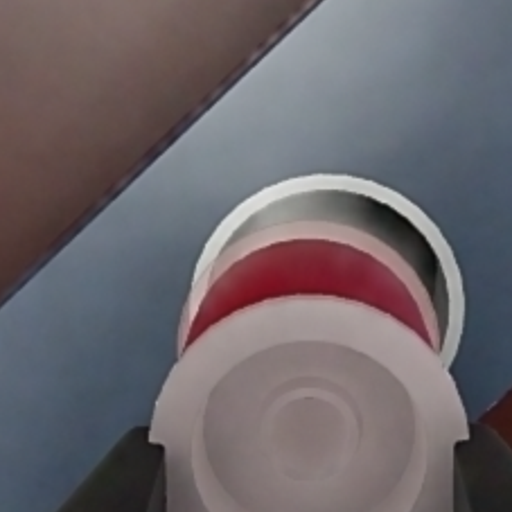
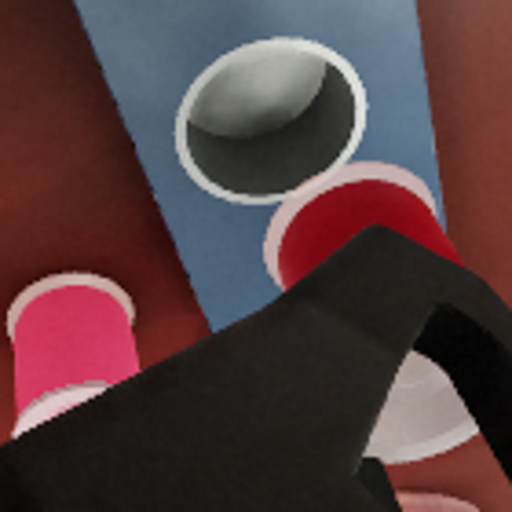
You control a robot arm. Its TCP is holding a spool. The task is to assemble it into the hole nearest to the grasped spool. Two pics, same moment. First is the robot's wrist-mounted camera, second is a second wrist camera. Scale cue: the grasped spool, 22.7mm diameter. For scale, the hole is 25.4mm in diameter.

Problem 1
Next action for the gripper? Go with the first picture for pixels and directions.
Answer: Shift the spool 0.0020 m to the right and 0.0035 m toward the bottom of the picture. Then guide it straight in.
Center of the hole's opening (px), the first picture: (327, 309)
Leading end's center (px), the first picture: (308, 345)
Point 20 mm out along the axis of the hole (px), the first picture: (330, 365)
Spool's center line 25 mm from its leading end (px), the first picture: (309, 442)
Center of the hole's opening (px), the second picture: (272, 126)
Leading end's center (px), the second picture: (349, 232)
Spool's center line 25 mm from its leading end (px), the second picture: (416, 378)
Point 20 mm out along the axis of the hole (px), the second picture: (308, 211)
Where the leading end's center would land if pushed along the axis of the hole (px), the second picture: (299, 123)
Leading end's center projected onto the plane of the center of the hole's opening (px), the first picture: (308, 277)
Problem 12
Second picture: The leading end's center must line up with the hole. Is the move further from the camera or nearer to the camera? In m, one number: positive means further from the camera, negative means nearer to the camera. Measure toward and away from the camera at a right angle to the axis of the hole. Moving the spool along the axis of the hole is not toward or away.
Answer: -0.0014
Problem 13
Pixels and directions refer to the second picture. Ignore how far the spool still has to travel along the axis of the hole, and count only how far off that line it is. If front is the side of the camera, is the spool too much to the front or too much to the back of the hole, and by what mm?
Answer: Too much to the back, 1.4 mm.
